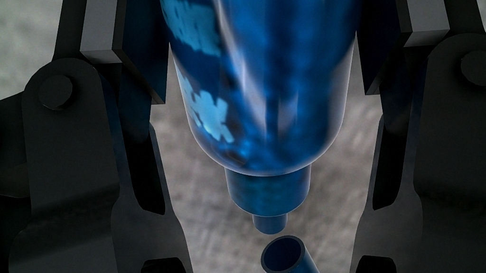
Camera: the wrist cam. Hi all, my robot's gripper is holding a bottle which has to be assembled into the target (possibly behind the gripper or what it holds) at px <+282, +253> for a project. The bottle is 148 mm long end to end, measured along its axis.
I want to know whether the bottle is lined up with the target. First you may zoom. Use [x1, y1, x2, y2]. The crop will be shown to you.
[190, 123, 340, 273]
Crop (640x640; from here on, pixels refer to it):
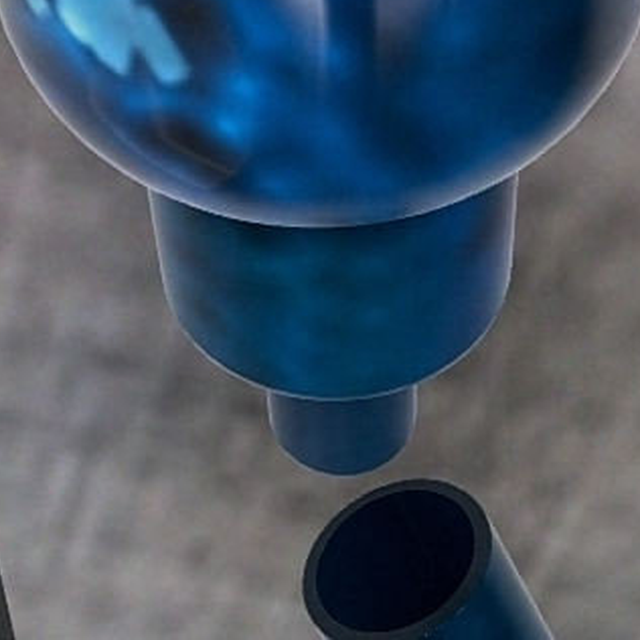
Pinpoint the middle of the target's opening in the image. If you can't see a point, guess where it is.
[394, 558]
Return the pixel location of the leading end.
[342, 417]
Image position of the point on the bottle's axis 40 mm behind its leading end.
[326, 73]
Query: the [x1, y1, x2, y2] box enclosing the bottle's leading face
[270, 357, 416, 481]
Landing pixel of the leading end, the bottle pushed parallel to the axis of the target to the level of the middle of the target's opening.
[411, 535]
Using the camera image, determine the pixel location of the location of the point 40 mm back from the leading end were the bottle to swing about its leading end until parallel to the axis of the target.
[126, 46]
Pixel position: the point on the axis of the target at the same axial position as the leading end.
[323, 440]
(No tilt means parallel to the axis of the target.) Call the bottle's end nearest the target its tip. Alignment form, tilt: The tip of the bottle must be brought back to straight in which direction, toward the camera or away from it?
The tip must be brought back 19° toward the camera.
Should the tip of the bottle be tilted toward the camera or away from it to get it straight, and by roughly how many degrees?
Toward the camera, 19°
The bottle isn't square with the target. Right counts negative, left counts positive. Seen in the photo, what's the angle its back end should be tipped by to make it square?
15°
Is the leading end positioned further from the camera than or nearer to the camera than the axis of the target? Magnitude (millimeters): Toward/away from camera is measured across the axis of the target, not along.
further, 1.3 mm
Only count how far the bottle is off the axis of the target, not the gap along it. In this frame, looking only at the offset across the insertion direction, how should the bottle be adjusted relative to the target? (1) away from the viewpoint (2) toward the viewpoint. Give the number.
2
